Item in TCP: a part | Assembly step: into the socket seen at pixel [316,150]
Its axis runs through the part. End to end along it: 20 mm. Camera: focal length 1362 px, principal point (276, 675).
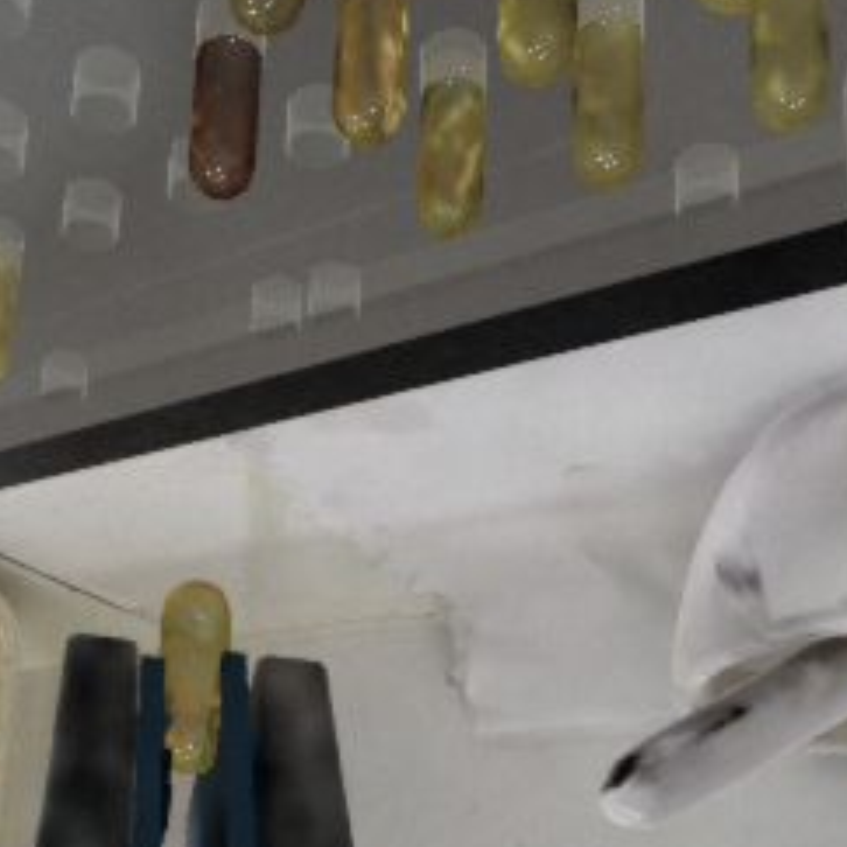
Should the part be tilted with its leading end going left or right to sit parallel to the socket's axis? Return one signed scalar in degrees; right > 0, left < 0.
2.2
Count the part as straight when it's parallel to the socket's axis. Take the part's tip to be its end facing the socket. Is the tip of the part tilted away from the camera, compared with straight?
Yes
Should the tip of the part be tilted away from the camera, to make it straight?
No
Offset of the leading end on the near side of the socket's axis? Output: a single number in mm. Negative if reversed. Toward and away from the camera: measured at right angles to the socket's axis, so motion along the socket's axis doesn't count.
4.7
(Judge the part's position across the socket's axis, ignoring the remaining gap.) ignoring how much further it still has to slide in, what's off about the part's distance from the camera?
it's too close
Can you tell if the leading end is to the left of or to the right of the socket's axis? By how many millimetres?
left, 8.8 mm
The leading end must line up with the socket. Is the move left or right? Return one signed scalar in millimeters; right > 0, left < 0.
8.8
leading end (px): (197, 587)
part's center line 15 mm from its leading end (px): (192, 723)
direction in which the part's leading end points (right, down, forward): [-0.01, -0.78, 0.62]
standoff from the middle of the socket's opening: 49.4 mm
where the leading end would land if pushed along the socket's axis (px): (231, 114)
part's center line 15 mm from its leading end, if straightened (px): (185, 752)
